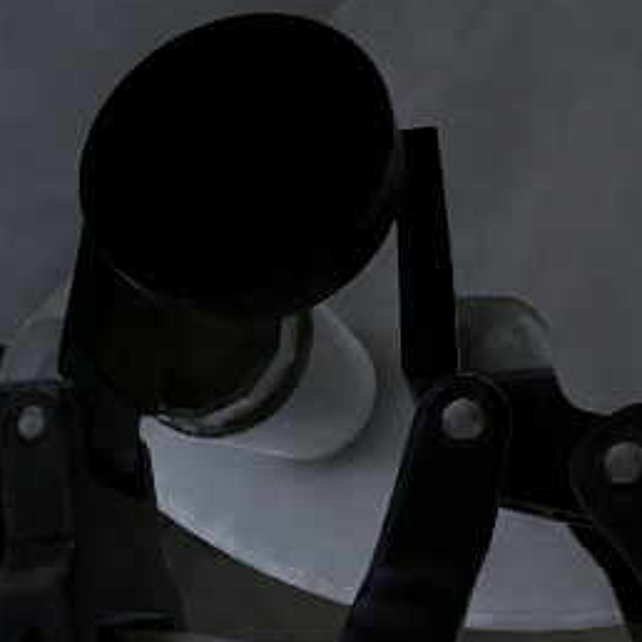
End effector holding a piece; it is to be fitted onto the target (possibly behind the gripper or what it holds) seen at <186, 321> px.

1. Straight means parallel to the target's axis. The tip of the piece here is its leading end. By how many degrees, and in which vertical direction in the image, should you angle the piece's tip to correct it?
5° up
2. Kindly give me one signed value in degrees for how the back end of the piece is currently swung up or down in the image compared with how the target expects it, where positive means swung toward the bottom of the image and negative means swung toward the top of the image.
-5°
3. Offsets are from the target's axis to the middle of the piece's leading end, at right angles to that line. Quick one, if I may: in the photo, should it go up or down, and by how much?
Down, 11 mm
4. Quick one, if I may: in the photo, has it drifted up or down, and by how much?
Up, 11 mm
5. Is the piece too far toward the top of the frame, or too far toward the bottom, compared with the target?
Too far toward the top
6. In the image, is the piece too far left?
No
